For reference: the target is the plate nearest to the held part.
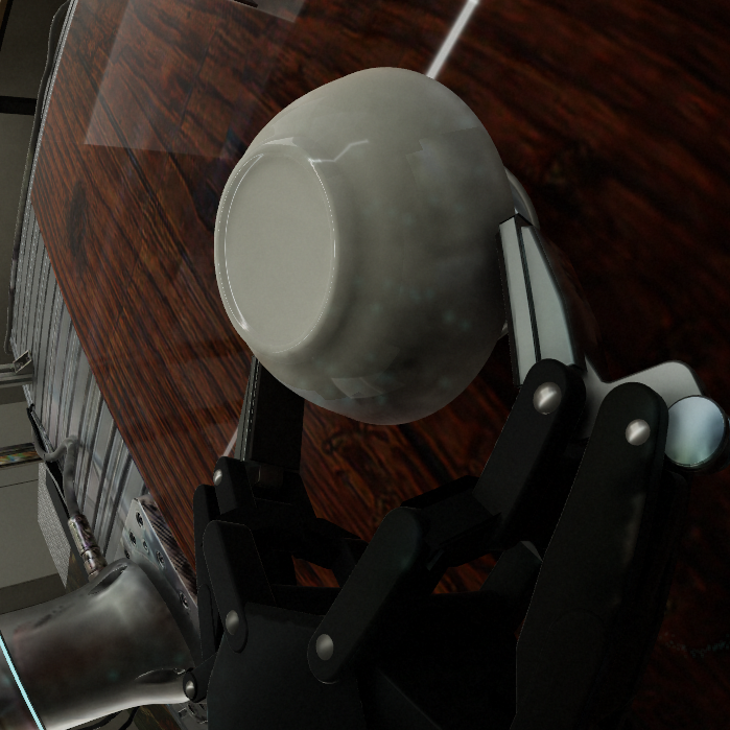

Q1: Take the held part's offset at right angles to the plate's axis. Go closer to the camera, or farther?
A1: Farther.
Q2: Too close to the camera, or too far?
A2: Too close.
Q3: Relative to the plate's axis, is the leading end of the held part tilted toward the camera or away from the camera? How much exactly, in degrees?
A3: 2° toward
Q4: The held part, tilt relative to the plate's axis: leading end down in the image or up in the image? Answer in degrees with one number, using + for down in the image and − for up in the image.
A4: -1
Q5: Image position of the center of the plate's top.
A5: x=444, y=250
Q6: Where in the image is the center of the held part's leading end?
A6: x=360, y=247
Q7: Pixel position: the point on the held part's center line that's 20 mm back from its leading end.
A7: x=305, y=248
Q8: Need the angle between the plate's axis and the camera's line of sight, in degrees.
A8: 32
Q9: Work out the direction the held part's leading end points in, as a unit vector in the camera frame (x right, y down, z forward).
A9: [0.72, -0.06, 0.69]
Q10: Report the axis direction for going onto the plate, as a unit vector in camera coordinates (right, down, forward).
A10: [0.69, -0.05, 0.73]
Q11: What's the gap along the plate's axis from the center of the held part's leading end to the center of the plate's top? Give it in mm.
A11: 53 mm
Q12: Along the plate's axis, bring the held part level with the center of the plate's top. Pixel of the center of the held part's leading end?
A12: x=457, y=248
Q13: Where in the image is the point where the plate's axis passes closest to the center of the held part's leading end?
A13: x=346, y=250
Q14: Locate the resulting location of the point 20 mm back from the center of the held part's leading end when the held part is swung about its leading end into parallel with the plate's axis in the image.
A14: x=307, y=246
